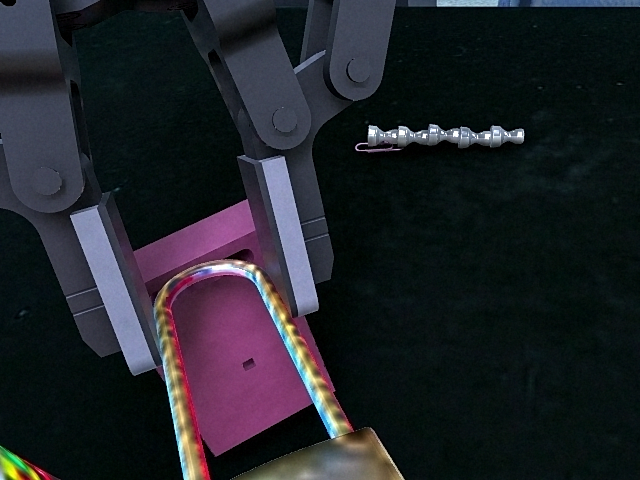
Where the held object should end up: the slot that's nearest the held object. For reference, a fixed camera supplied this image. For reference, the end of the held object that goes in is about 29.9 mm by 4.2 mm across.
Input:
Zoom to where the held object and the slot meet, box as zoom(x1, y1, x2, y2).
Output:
zoom(20, 130, 370, 480)
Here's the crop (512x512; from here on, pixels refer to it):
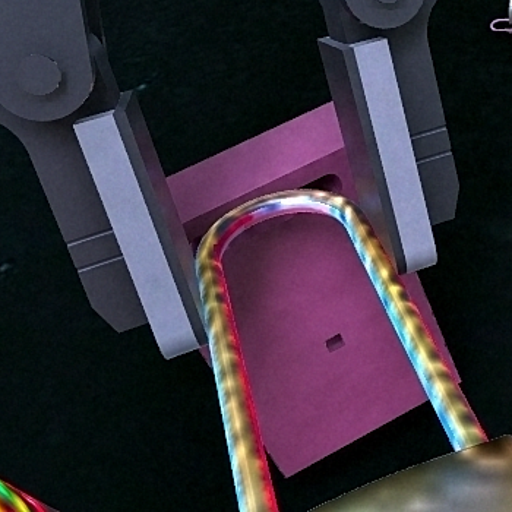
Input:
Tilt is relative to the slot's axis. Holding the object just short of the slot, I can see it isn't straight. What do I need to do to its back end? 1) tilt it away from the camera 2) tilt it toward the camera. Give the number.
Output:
2
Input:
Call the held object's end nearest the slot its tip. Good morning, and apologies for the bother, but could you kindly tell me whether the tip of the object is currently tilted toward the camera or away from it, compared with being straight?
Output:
Toward
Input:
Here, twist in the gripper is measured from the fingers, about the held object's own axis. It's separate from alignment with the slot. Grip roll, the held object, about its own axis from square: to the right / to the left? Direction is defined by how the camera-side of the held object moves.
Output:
right
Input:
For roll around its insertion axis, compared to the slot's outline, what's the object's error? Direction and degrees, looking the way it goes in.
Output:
Clockwise 10°
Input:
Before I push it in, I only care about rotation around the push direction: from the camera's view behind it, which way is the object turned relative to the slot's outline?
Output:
Clockwise
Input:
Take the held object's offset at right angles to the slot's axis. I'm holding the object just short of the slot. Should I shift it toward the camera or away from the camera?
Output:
I should shift it away from the camera.
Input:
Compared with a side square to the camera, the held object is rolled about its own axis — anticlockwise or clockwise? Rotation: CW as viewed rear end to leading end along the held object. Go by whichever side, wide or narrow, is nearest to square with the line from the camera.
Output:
clockwise
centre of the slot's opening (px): (267, 216)
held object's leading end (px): (266, 200)
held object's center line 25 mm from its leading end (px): (298, 279)
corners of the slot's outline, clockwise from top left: (185, 242), (336, 169), (346, 191), (198, 263)
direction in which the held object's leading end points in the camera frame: [-0.39, -0.46, 0.80]
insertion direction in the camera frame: [-0.38, -0.43, 0.82]
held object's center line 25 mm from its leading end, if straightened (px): (296, 274)
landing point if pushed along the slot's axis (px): (262, 192)
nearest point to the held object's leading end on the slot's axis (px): (271, 225)
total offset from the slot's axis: 5.5 mm
